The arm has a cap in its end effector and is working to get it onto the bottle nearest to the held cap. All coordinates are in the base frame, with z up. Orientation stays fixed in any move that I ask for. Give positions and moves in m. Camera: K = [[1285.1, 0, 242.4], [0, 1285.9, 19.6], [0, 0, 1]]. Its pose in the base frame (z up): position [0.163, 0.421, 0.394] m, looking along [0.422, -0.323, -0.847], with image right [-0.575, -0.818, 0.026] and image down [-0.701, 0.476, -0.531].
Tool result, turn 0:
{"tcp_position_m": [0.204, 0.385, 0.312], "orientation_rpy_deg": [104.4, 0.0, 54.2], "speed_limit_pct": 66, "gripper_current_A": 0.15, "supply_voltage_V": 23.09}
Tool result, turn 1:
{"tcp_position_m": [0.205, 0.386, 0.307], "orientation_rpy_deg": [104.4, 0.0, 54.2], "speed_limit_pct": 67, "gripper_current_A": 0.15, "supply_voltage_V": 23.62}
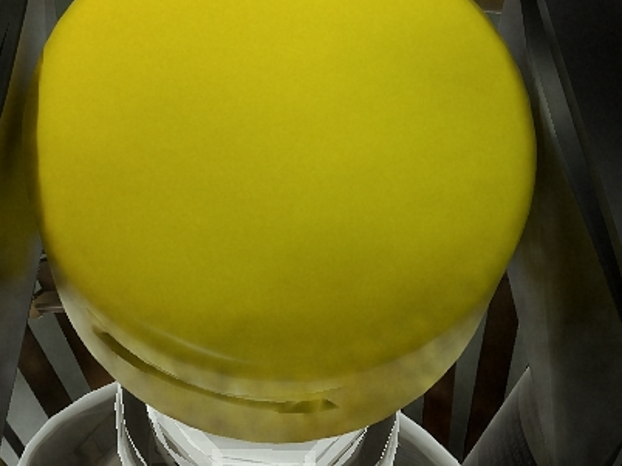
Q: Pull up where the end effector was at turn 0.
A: [0.204, 0.385, 0.312]

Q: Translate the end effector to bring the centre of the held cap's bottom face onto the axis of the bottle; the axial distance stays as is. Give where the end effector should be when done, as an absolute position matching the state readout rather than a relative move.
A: [0.210, 0.380, 0.307]

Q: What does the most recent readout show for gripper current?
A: 0.15 A
